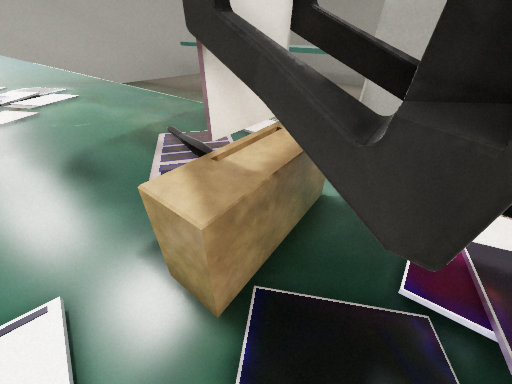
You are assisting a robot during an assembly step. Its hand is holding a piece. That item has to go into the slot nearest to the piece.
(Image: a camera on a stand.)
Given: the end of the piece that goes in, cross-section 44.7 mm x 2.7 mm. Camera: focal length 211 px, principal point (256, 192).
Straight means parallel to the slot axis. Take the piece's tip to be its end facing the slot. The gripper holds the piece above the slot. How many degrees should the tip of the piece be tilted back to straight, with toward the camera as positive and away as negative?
+3°
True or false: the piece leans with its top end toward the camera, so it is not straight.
True
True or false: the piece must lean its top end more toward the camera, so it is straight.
False
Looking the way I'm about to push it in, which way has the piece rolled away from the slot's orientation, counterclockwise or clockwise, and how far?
Clockwise, 6°.
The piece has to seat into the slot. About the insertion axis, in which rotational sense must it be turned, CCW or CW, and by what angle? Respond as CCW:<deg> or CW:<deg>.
CCW:6
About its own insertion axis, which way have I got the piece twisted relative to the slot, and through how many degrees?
Clockwise, through 6 degrees.
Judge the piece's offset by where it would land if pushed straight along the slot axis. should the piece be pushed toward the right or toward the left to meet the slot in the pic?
toward the right
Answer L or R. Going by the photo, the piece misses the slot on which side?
L
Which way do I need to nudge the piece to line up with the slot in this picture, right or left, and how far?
Right, 0.8 mm
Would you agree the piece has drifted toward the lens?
No
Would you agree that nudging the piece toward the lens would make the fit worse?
No
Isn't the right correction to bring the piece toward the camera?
Yes
